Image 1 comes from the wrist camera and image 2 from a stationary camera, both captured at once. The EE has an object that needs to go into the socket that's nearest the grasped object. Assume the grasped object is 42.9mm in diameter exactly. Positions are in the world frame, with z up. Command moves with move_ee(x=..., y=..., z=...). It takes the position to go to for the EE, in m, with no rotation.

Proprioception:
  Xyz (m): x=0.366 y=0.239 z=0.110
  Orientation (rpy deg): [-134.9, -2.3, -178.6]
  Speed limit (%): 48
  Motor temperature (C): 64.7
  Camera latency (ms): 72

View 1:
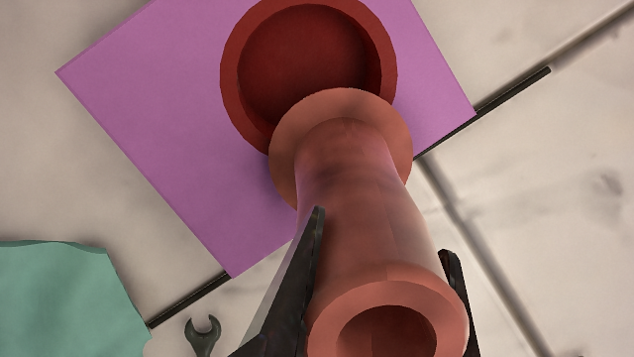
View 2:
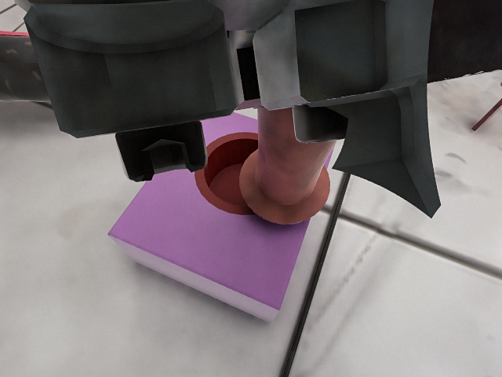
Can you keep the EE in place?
move_ee(x=0.366, y=0.239, z=0.110)
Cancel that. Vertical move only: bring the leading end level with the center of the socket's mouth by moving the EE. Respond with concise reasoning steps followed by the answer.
Now at x=0.366 y=0.239 z=0.110
Move by x=0.000 y=0.000 z=-0.008
x: 0.366 + 0.000 = 0.366
y: 0.239 + 0.000 = 0.239
z: 0.110 - 0.008 = 0.102
Final answer: move_ee(x=0.366, y=0.239, z=0.102)
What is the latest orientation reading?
[-134.9, -2.3, -178.6]
